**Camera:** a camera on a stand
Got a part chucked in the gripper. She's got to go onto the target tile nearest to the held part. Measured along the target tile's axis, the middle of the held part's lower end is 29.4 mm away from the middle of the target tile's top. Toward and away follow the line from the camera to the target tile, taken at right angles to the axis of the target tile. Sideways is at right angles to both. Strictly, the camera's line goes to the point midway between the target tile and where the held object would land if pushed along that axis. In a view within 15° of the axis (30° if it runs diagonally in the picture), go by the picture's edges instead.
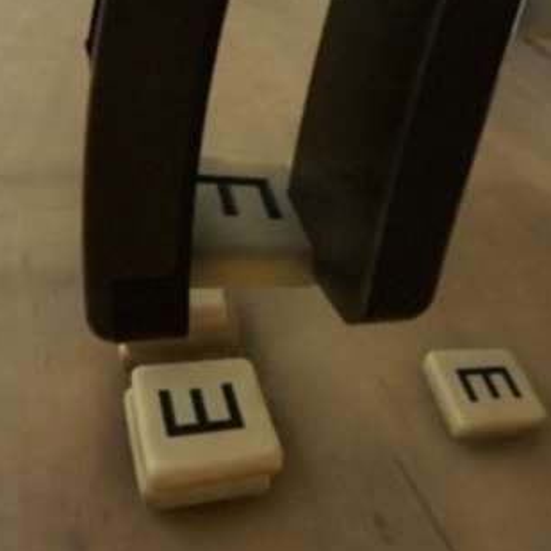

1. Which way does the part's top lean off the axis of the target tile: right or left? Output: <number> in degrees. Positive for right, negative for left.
1
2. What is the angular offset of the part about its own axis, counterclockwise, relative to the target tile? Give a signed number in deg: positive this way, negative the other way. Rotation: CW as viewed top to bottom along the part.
0
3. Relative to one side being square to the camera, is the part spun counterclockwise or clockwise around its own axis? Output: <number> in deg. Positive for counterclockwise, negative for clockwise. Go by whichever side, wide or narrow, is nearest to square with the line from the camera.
14
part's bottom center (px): [218, 231]
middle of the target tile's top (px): [203, 409]
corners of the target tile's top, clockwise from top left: [129, 363], [250, 353], [287, 456], [148, 477]
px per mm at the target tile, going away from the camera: 5.7
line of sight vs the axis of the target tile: 38 deg
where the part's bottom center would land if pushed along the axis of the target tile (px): [204, 407]
